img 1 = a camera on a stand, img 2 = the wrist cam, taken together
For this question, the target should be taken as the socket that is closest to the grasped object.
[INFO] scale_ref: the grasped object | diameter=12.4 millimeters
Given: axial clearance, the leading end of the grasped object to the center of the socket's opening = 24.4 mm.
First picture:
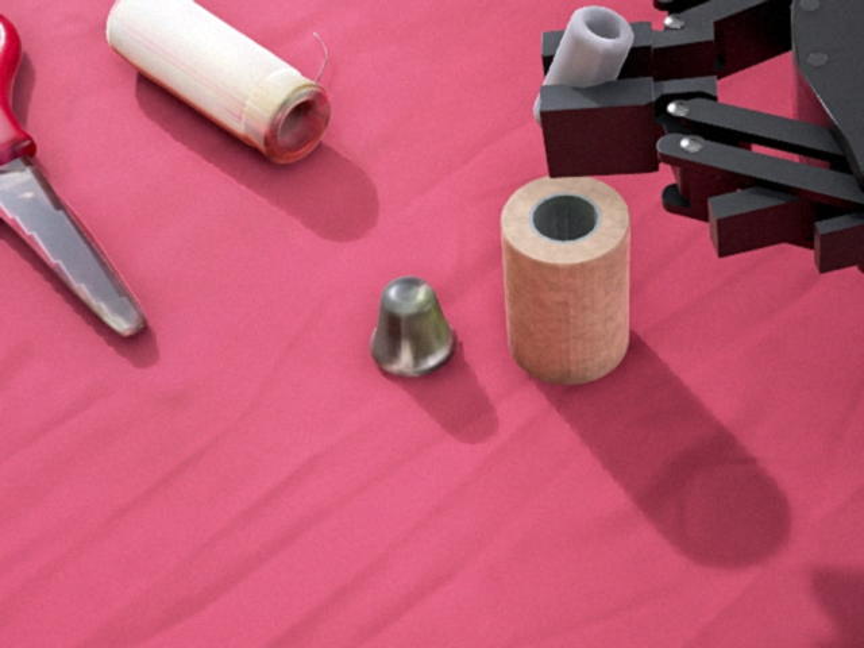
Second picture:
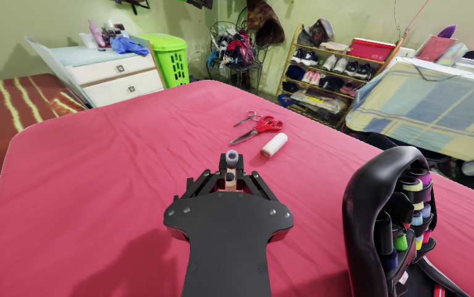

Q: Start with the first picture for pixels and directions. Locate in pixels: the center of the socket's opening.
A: (565, 217)
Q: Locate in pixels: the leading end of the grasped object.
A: (562, 120)
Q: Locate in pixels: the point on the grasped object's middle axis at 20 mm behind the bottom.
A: (595, 45)
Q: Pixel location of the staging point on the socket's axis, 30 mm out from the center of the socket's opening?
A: (562, 107)
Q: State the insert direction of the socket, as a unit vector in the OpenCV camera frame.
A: [0.07, 0.67, 0.74]
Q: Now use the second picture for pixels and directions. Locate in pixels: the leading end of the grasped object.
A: (231, 164)
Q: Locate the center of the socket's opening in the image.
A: (229, 176)
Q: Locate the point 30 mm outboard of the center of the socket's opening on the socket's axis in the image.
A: (229, 161)
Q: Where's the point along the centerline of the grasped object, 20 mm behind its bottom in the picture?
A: (231, 157)
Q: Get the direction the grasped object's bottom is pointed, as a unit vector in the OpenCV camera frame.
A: [-0.05, 0.44, 0.90]
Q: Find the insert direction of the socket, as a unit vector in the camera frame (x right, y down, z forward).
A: [-0.05, 0.71, 0.70]
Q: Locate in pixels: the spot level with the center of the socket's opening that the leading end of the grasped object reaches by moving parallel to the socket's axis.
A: (231, 176)
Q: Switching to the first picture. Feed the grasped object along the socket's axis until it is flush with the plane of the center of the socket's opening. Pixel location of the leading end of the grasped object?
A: (564, 209)
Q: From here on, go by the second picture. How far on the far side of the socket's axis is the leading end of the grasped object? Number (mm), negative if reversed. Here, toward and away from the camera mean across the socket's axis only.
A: 0
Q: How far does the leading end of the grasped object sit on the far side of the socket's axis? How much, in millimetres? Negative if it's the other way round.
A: 0
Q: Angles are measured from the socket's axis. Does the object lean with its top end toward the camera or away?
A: toward
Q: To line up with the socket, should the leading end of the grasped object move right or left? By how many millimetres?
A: Left, 3 mm
